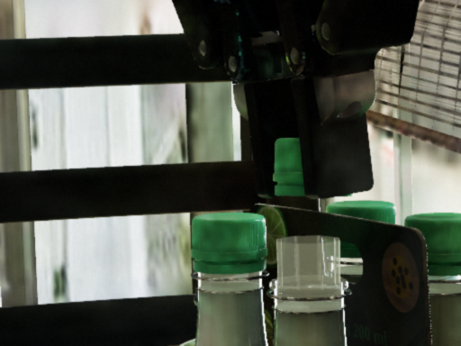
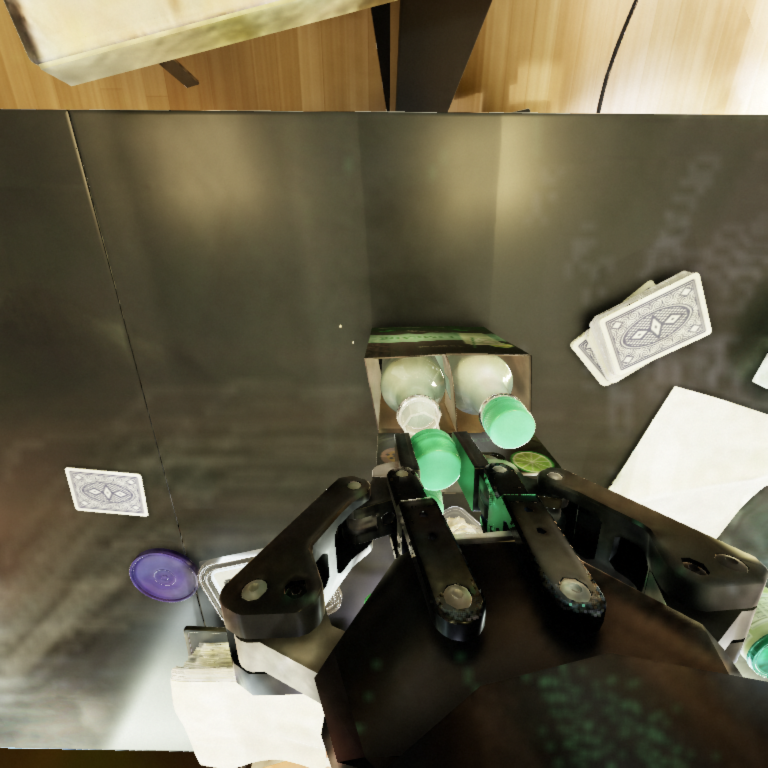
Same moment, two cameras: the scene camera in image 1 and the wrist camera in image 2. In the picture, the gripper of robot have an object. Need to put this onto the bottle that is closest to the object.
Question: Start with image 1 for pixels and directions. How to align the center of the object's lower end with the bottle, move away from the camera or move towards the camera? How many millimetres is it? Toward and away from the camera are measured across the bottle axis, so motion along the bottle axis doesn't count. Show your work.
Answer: Image 1: leading end at (314, 195), bottle at (308, 239)
Image 2: leading end at (429, 448), bottle at (421, 428)
Let g be the gap along the axis, d the offset away from image 1's camera, and s the offset to the right in image 1
s ≈ 2.2 mm
In image 1 it looks 13.9 mm out along the axis: 0.99 g + 0.13 d = 13.9
In image 2 it looks 2.3 mm across the axis (right is positive): 0.72 d - 0.7 s = 2.3
Solving: g = 13.3 mm, d = 5.3 mm
=> Towards, 5.3 mm

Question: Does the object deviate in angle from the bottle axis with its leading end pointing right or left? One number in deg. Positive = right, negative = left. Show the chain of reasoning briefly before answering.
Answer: Leading end at (314, 195)
10 mm back along its center line: (314, 164)
If it were straight, that would be at (313, 164)
The difference has a component of 0.8 px right
At about 3.15 px/mm, that's 0.8 / 3.15 = 0.3 mm
Its rear end leans asin(0.3 / 10) = 2° that way, so its leading end points left
=> -2

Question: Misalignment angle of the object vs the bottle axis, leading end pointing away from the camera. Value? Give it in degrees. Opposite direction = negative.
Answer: -5

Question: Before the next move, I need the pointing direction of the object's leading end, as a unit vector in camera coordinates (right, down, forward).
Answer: [-0.01, 1.00, 0.00]

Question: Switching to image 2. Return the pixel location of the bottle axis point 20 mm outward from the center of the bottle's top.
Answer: (425, 447)

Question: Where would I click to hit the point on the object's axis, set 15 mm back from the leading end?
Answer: (435, 466)

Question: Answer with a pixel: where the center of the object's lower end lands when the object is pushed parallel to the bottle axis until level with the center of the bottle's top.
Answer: (426, 436)

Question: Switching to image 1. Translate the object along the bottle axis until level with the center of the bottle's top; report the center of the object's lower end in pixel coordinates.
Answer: (314, 237)
